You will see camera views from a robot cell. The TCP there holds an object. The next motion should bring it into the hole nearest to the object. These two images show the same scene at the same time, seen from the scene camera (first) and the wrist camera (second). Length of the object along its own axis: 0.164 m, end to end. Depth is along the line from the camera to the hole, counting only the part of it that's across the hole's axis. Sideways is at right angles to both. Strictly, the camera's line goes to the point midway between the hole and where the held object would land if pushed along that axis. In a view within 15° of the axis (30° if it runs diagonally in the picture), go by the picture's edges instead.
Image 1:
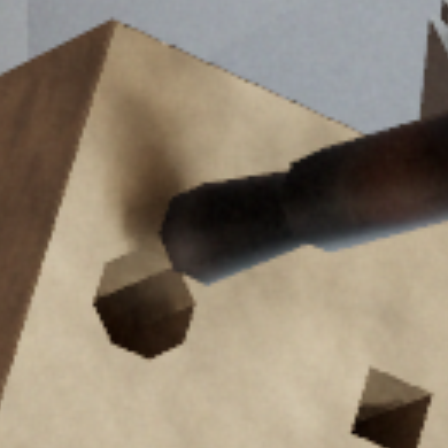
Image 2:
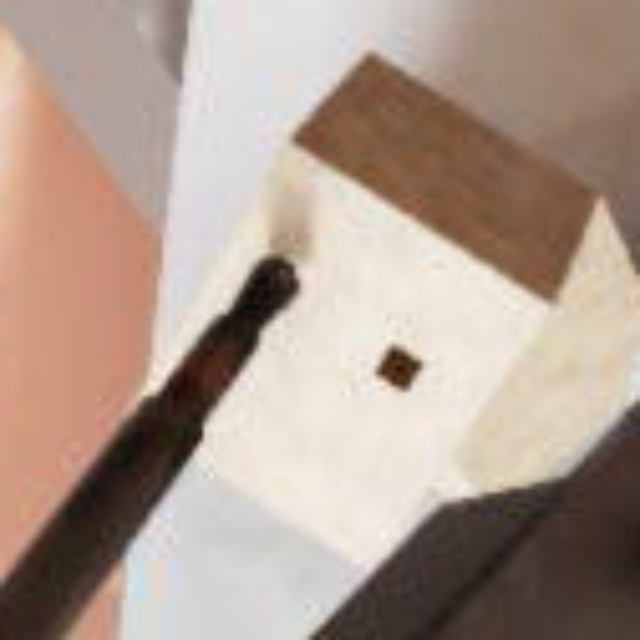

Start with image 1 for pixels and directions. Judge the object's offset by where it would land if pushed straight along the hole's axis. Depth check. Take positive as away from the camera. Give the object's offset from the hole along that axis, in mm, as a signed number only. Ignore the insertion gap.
+2.8

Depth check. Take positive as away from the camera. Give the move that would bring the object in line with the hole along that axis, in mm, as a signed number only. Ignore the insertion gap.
-2.8

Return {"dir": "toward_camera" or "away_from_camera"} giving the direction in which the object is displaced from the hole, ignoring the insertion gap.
{"dir": "away_from_camera"}

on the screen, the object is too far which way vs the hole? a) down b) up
b

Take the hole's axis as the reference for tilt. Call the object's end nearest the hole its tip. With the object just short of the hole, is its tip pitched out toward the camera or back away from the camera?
Back away from the camera

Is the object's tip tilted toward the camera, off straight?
No.

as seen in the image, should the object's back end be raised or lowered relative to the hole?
it should be raised.
